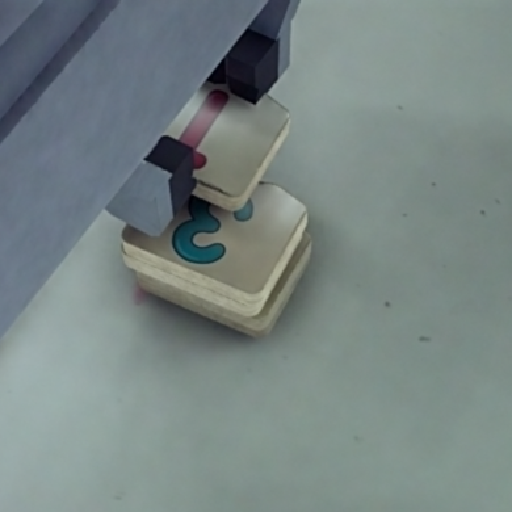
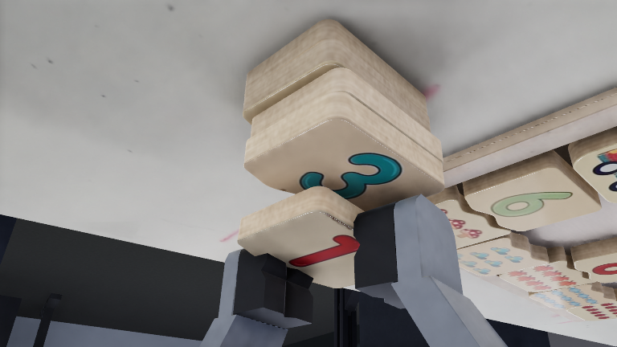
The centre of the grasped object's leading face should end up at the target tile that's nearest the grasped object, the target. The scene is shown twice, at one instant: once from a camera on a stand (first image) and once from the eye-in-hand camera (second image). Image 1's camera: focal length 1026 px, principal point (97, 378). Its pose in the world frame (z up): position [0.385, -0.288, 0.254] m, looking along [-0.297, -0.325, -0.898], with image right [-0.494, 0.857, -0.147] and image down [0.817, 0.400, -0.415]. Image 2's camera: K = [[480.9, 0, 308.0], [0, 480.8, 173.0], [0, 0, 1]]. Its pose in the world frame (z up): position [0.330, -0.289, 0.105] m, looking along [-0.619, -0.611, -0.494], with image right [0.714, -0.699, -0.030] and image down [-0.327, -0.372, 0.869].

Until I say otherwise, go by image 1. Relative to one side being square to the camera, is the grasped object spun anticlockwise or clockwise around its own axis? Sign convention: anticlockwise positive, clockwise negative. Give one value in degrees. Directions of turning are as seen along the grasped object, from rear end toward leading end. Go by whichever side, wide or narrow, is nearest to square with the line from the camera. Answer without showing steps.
-29
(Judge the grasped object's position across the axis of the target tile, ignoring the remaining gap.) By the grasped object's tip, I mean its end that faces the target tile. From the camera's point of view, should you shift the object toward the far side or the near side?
The near side
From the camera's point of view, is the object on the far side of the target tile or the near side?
The far side
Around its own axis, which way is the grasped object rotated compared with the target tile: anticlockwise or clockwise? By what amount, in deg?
Clockwise, 1°
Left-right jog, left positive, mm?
-2 mm
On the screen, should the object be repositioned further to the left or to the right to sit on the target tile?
It should be repositioned further to the right.
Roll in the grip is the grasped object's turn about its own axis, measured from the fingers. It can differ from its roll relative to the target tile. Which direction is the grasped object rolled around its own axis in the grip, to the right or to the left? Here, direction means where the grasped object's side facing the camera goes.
Right
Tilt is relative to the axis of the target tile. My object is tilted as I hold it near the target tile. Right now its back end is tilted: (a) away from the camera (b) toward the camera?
b
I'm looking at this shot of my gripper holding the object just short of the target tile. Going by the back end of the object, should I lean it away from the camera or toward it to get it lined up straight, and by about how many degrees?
Away from the camera, 3°
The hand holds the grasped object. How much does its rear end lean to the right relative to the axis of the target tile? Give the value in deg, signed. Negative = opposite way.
+3
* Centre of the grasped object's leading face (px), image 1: (198, 137)
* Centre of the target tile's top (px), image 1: (214, 218)
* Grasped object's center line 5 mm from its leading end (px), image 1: (198, 124)
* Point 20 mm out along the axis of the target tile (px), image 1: (210, 165)
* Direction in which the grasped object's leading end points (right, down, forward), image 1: [0.09, 0.37, 0.93]
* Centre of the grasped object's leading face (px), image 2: (326, 233)
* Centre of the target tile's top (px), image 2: (344, 180)
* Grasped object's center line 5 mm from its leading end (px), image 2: (325, 253)
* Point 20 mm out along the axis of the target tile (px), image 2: (344, 275)
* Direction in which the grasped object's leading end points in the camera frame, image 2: [0.07, -0.83, 0.55]
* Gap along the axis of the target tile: 4 mm
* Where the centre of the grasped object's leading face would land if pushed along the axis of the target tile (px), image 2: (326, 220)
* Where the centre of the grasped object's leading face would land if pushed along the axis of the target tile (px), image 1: (199, 146)
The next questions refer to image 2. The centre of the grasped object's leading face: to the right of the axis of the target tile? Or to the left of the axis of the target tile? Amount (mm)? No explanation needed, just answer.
Left, 4 mm
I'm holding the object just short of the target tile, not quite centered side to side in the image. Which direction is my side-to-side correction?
Rightward.
